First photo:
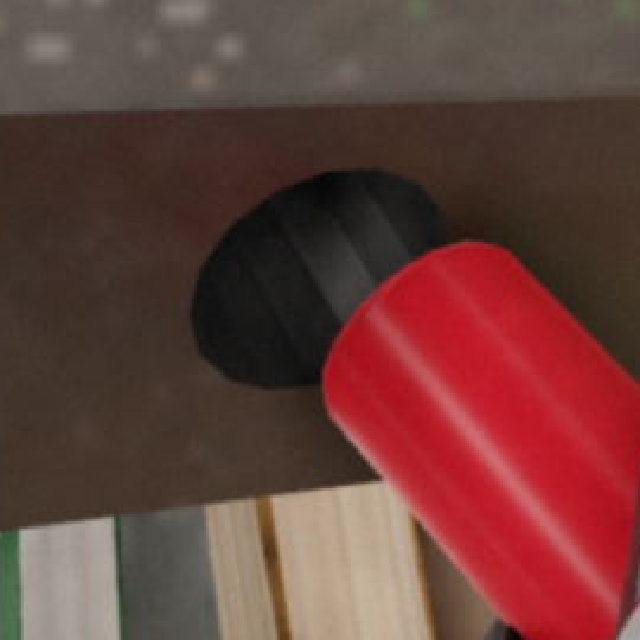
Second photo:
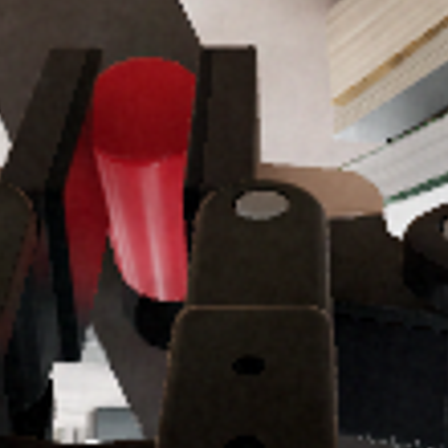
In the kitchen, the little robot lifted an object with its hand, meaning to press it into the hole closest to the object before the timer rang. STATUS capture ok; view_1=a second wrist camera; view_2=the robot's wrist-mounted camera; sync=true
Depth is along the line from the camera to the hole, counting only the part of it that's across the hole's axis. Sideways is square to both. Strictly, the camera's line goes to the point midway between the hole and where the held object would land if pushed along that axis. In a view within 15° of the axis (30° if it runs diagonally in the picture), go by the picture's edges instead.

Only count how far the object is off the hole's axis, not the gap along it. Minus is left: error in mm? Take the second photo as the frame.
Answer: -1.3 mm

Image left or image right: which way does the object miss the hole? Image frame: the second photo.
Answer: Image left

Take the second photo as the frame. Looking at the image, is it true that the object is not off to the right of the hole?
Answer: Yes

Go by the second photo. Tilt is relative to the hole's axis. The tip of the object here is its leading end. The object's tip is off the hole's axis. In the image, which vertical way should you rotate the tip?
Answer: Up

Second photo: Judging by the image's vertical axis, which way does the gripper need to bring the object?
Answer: Down

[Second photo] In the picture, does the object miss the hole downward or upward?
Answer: It misses upward in the picture.

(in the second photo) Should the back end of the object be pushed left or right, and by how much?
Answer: Right, 2°

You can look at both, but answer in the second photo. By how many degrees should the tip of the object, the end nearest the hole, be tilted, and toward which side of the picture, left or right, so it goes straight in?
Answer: 2° to the left

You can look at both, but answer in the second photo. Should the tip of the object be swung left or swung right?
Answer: It should be swung left.
